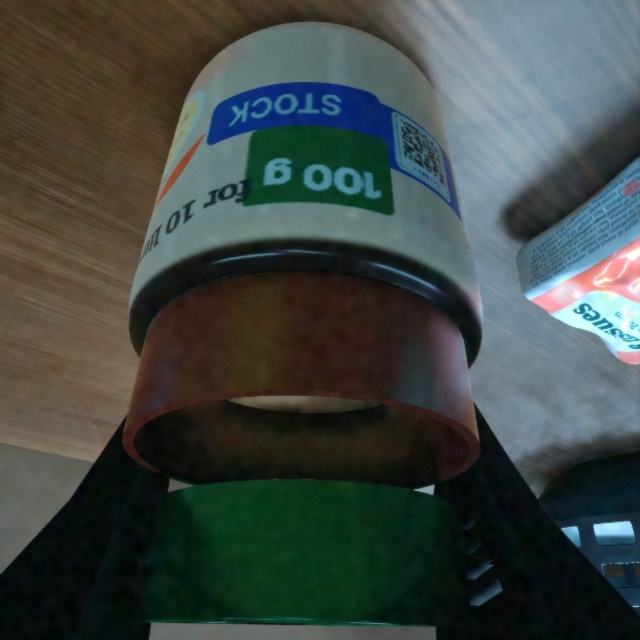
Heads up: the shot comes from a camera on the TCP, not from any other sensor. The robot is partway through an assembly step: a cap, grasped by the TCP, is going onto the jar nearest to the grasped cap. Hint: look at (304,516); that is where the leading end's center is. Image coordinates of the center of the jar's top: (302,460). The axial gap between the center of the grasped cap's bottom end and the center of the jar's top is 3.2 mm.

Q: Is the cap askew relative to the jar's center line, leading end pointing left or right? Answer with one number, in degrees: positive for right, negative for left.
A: -0.2
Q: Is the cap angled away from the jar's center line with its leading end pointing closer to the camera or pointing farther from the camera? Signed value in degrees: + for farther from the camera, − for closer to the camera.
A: -0.4
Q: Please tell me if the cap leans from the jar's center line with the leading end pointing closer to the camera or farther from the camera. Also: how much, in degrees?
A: closer, 0.4 deg
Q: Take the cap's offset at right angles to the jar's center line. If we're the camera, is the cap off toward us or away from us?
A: away from us
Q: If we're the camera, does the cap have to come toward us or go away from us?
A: toward us
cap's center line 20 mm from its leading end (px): (302,621)
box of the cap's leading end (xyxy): [147, 478, 460, 539]
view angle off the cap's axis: 79.9 deg
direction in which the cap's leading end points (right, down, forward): [0.01, -0.85, 0.52]
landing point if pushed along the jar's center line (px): (305,501)
